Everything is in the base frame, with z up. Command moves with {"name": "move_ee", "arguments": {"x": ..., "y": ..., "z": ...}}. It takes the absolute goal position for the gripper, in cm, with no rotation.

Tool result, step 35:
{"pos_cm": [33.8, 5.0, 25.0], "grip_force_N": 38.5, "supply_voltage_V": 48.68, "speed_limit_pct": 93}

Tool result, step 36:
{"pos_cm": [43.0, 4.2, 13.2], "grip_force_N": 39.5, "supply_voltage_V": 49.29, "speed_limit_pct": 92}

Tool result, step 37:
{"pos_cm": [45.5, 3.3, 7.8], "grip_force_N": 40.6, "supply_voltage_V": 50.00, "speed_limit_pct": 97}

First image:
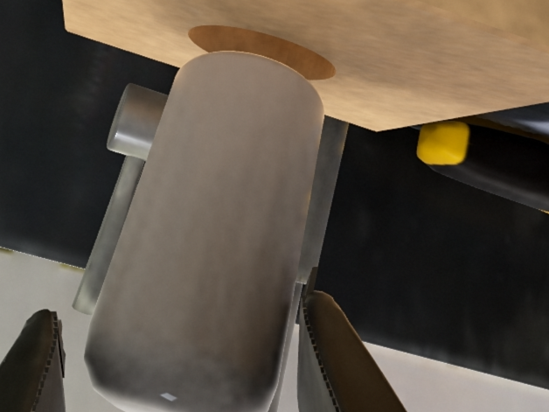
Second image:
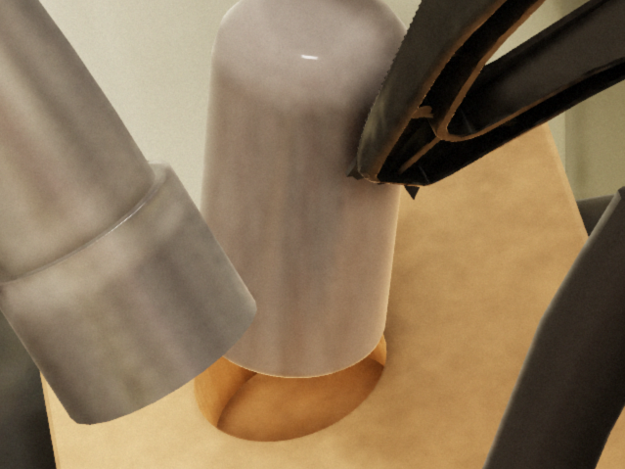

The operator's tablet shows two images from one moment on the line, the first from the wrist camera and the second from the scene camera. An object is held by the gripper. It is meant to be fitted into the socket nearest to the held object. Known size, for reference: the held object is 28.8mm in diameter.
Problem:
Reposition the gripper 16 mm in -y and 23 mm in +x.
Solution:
{"name": "move_ee", "arguments": {"x": 47.8, "y": 1.7, "z": 7.8}}
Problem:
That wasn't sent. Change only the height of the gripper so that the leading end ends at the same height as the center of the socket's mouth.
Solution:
{"name": "move_ee", "arguments": {"x": 45.5, "y": 3.3, "z": 7.0}}
